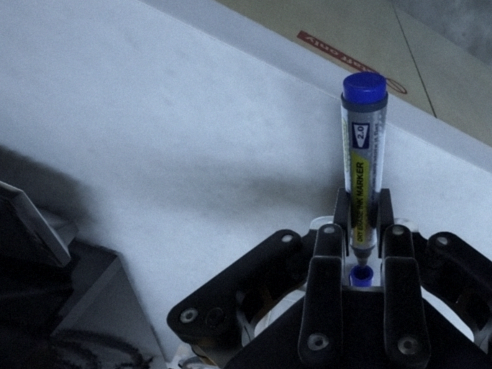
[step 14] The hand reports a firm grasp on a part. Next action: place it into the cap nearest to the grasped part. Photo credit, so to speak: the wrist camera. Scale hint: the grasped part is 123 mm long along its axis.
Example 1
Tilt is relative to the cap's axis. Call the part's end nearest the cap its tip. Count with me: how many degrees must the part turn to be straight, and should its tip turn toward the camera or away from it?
3.9 degrees, toward the camera.
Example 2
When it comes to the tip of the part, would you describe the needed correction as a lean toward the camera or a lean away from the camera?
Toward
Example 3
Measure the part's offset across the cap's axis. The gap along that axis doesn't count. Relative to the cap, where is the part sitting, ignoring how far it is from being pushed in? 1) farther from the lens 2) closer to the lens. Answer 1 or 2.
2
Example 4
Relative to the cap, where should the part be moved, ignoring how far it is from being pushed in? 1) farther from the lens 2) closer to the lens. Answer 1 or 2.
1
